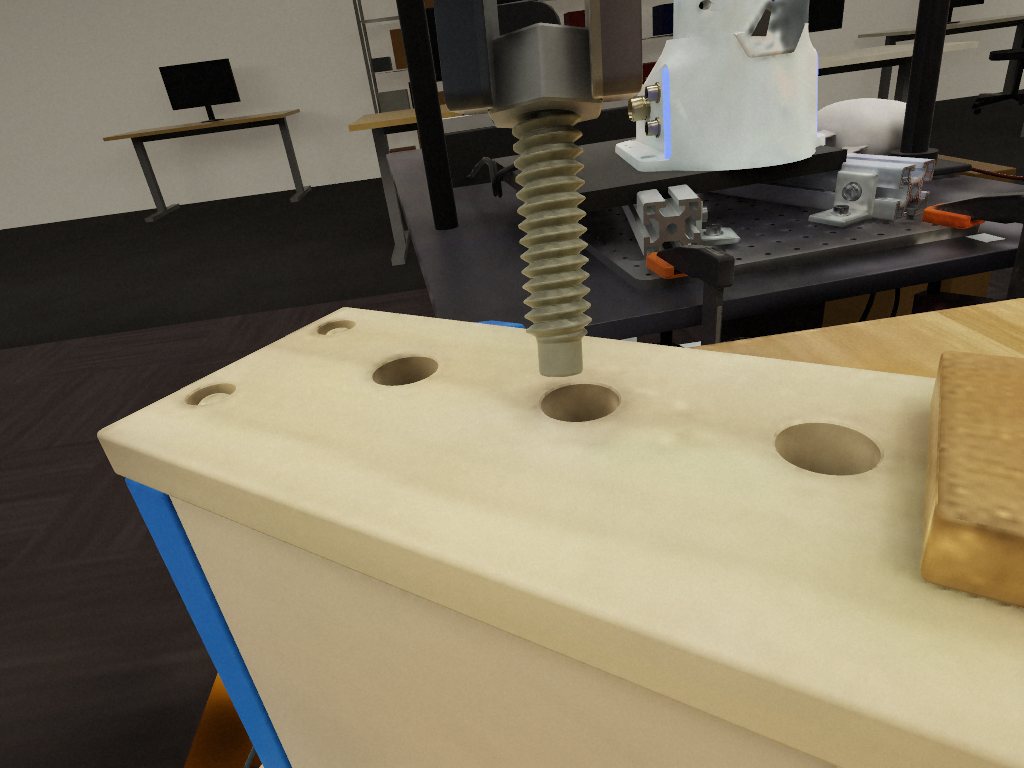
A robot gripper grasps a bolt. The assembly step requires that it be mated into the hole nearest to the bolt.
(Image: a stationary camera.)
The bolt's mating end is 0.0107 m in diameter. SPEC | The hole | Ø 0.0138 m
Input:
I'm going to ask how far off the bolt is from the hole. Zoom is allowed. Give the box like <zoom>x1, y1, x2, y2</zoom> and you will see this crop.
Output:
<zoom>400, 140, 800, 540</zoom>
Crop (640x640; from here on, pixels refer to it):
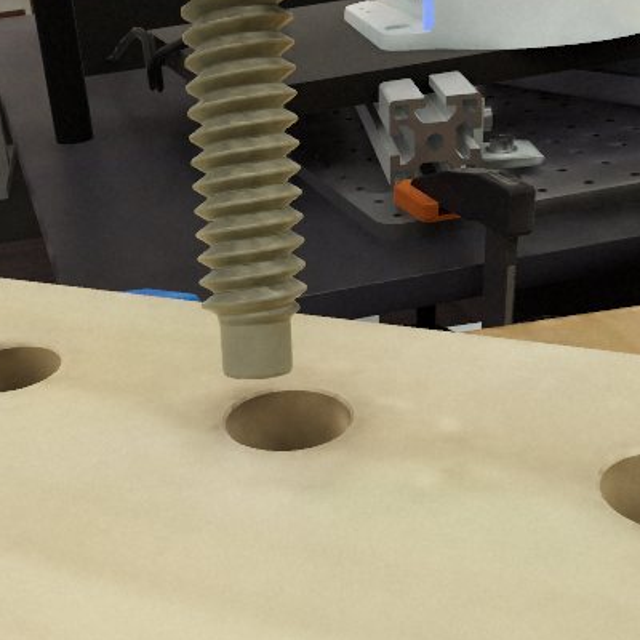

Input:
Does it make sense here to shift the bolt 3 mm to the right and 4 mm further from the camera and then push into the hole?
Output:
Not yet. Tilt the bolt's tail end 17° nearer to the camera, pivoting on its leading end. Then make that move, and slide it straight in.
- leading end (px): (258, 374)
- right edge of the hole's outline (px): (350, 411)
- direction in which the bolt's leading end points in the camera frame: [0.07, 0.98, 0.17]
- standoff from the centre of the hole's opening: 8 mm
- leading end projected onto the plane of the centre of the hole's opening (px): (263, 436)
